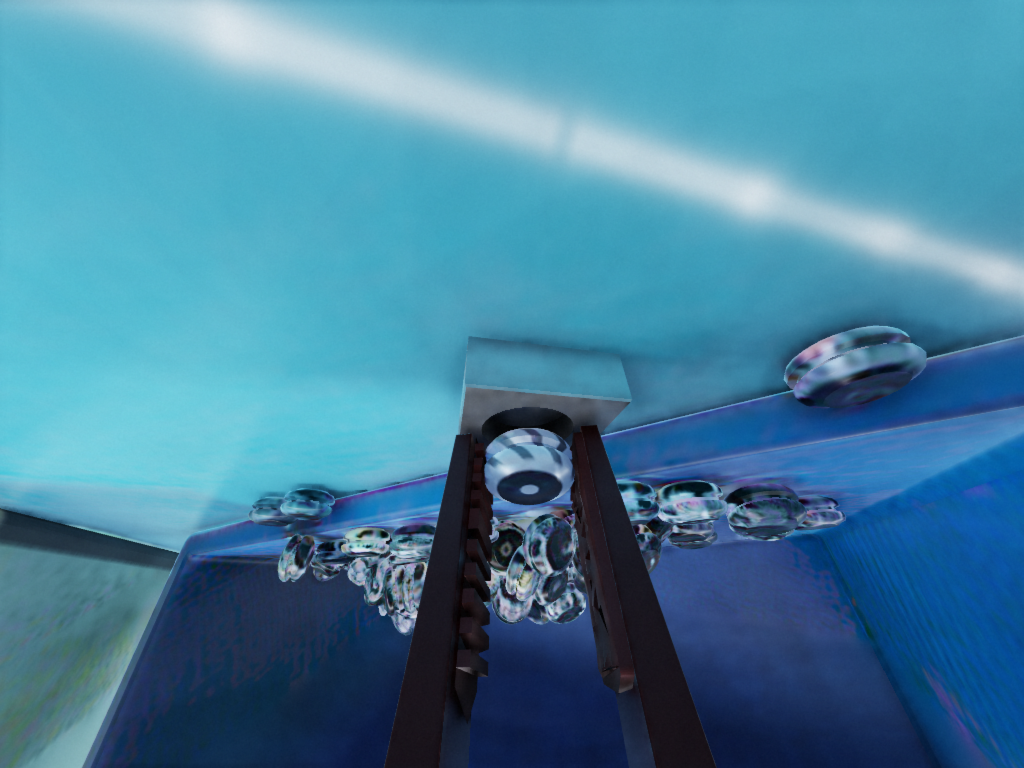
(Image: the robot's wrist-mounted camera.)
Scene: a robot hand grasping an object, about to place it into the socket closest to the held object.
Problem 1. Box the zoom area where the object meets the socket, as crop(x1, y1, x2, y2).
crop(440, 340, 610, 510)
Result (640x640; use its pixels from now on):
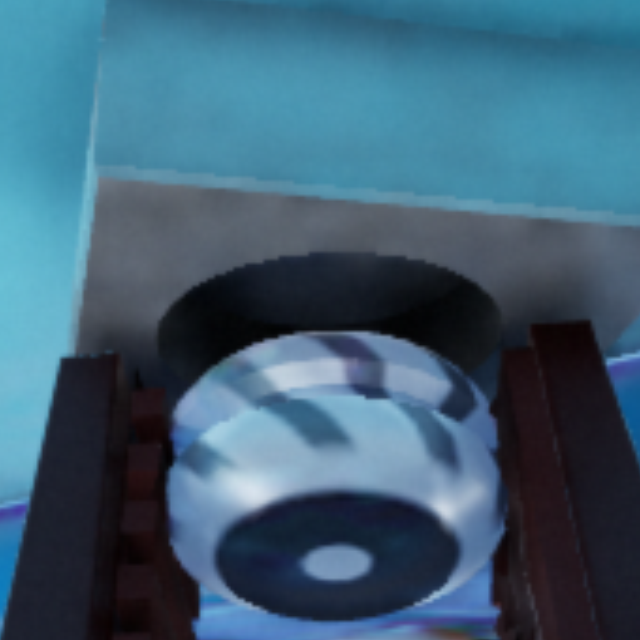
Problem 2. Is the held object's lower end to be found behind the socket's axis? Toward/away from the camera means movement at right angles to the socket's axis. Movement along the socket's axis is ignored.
Yes
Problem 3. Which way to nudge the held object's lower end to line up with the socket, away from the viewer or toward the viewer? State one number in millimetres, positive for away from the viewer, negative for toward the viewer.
-5.7
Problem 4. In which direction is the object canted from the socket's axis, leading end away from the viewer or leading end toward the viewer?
Away
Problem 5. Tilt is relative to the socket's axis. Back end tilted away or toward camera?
toward
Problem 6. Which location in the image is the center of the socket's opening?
(329, 341)
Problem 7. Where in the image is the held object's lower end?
(329, 407)
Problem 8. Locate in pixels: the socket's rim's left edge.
(157, 349)
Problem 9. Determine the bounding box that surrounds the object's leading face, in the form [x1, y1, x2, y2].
[188, 315, 469, 486]
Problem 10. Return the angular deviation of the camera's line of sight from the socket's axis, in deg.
63
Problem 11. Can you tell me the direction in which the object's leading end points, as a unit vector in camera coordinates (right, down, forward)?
[-0.01, -0.67, 0.74]
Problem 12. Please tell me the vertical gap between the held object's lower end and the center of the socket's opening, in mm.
2.3
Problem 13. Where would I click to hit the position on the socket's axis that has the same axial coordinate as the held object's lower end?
(330, 372)
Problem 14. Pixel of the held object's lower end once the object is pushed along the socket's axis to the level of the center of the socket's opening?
(327, 377)
